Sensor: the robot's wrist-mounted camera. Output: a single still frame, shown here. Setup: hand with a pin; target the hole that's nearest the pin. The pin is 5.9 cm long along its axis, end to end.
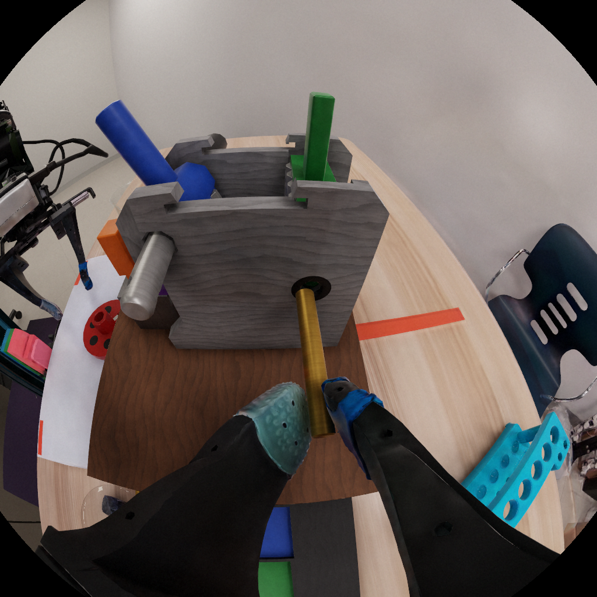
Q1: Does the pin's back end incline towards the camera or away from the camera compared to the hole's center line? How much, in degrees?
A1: towards, 1°
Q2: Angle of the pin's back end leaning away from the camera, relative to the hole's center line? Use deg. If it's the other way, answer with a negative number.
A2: -1
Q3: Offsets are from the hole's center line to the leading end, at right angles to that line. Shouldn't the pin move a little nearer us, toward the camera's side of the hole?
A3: No
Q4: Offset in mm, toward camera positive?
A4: 1.8 mm
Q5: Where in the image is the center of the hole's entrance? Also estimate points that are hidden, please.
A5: [311, 289]
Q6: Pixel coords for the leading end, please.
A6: [304, 293]
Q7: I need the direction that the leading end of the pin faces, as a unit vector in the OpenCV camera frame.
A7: [-0.09, -0.79, 0.61]
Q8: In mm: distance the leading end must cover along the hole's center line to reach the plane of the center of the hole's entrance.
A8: 3.4 mm
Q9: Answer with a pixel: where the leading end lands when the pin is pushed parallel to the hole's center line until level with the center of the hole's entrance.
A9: [304, 287]
